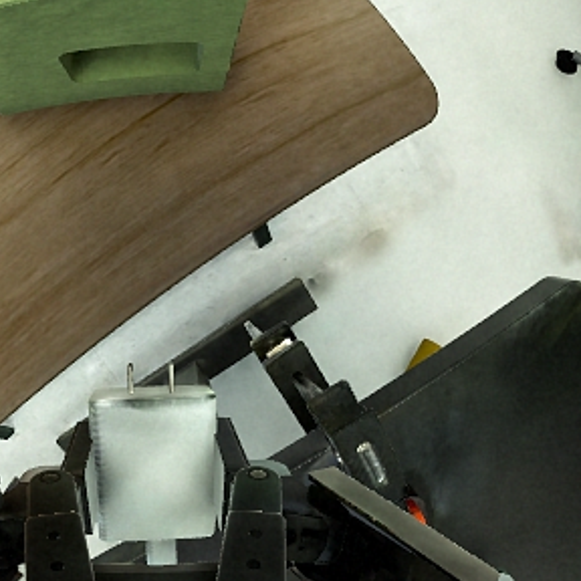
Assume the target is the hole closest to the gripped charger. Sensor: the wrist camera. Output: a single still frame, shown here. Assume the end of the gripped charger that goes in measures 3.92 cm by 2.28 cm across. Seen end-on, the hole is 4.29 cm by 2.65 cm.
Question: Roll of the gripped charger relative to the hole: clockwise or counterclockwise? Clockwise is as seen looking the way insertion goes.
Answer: clockwise
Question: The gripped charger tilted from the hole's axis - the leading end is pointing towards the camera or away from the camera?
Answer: away
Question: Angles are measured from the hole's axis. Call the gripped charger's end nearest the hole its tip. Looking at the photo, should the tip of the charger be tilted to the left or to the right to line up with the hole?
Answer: To the left.
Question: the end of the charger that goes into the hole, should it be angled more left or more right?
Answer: left
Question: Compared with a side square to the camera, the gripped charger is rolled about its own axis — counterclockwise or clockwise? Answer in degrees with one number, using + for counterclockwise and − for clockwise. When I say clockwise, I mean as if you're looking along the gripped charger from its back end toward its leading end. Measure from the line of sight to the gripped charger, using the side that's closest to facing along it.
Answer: 1
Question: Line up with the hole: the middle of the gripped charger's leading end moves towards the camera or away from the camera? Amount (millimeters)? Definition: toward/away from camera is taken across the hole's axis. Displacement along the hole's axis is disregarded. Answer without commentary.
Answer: away, 3.4 mm
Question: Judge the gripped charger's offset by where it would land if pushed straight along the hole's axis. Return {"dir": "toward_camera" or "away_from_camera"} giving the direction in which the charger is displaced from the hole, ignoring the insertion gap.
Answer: {"dir": "toward_camera"}
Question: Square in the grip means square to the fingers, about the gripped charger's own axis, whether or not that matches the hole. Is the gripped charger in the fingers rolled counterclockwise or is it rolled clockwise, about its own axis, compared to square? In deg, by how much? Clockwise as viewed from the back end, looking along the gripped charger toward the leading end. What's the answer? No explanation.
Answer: 0°
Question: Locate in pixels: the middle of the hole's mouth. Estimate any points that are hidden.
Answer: (133, 62)
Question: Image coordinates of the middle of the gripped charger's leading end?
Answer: (150, 363)
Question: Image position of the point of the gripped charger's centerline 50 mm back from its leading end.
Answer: (156, 509)
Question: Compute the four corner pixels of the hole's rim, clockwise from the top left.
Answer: (54, 54), (204, 40), (201, 73), (74, 84)
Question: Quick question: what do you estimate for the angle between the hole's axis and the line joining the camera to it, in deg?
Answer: 65°
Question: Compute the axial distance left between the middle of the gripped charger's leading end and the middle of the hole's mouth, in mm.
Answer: 98.8 mm
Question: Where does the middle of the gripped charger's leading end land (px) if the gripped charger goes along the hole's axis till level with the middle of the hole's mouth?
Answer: (132, 57)
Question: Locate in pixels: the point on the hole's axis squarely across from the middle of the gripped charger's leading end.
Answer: (150, 361)
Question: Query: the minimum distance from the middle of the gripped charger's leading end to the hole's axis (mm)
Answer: 3.4 mm
